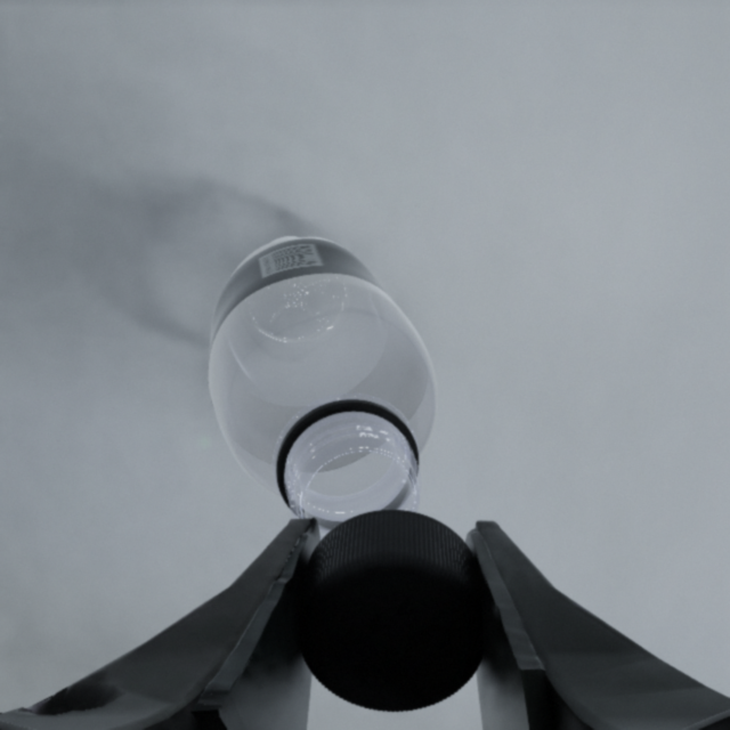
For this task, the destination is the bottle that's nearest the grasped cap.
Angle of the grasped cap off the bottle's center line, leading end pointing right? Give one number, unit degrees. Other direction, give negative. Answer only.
11
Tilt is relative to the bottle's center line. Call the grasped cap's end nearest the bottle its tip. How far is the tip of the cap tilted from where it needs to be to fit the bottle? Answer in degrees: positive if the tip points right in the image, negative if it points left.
+11°
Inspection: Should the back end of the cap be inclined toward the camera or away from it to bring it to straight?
The back end should be inclined 3° away from the camera.
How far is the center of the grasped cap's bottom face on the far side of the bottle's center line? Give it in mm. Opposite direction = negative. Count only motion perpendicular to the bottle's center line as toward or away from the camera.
3.0
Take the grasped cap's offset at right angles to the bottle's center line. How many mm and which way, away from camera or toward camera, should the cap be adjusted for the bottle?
3.0 mm toward the camera.
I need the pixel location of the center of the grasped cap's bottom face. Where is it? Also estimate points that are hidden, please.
[392, 585]
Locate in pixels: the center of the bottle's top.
[359, 502]
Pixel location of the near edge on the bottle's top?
[342, 449]
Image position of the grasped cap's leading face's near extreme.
[369, 511]
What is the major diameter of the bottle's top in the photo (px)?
126
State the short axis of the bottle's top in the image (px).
108
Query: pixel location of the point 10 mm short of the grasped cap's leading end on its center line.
[392, 623]
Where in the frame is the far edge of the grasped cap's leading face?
[413, 654]
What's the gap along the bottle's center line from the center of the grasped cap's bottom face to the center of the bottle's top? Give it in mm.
23.6 mm
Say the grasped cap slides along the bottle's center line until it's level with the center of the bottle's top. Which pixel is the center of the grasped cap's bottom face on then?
[368, 513]
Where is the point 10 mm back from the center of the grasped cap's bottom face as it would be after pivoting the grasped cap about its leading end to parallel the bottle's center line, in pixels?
[405, 623]
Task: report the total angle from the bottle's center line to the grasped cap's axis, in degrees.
12
